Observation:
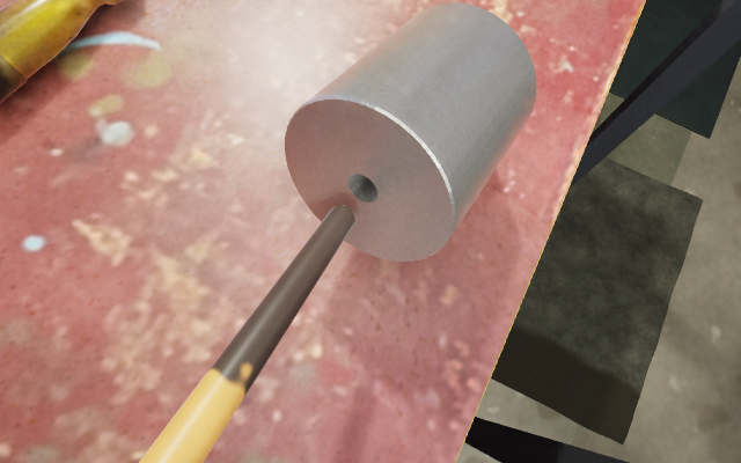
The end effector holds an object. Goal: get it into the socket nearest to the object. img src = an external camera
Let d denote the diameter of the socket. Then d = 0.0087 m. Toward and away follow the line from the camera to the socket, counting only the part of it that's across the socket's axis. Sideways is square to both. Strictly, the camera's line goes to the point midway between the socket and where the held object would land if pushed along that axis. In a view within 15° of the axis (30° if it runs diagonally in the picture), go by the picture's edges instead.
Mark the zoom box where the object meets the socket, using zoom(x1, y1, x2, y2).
zoom(260, 130, 430, 300)
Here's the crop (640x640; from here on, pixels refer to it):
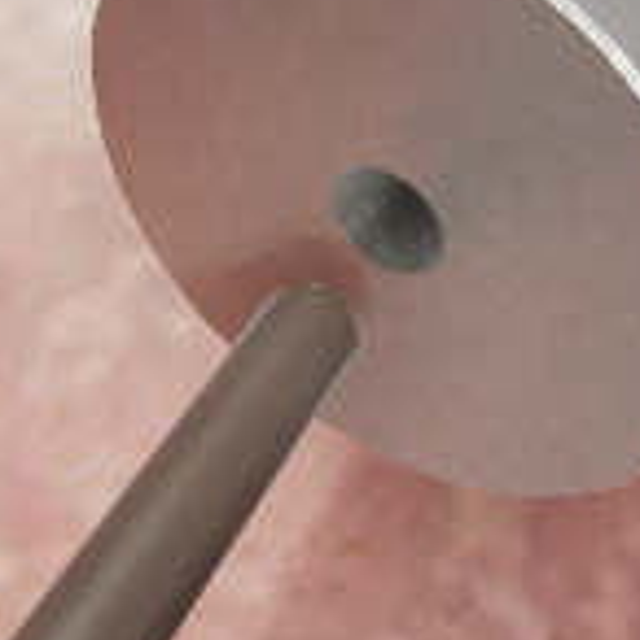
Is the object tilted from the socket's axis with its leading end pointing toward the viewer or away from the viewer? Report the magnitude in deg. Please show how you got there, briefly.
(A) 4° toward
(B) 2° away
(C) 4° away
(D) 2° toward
If it were straight, the object would be seen about 54° from end-on
It's seen about 50° from end-on
Its tail end leans 54 - 50 = 4° toward the viewer, so its leading end points away from the viewer
Answer: C
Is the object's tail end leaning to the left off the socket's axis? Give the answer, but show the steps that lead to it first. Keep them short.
Leading end at (325, 307)
20 mm back along its center line: (178, 515)
If it were straight, that would be at (145, 505)
The difference has a component of 31.0 px to the right
At about 16.57 px/mm, that's 31.0 / 16.57 = 1.9 mm
Its tail end leans asin(1.9 / 20) = 5° that way, so its leading end points to the left
Answer: no
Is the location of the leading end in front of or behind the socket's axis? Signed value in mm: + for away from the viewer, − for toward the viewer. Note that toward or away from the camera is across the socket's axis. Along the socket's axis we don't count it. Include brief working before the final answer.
Leading end at (325, 307), socket at (386, 222)
Gap along the axis ≈ 4.4 mm
Pushed straight in, it lands at (360, 268)
Its miss has a component of 52.0 px away from the viewer
Scale that way ≈ 9.19 px/mm
Offset = 52.0 / 9.19 = 5.7 mm
Answer: +5.7
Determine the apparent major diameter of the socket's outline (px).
133 px
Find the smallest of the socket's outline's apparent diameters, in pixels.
83 px
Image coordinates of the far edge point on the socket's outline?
(359, 252)
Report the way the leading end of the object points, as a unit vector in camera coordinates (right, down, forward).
[0.41, -0.65, 0.64]
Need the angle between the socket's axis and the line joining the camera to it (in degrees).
51°
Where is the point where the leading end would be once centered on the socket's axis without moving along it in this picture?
(350, 261)
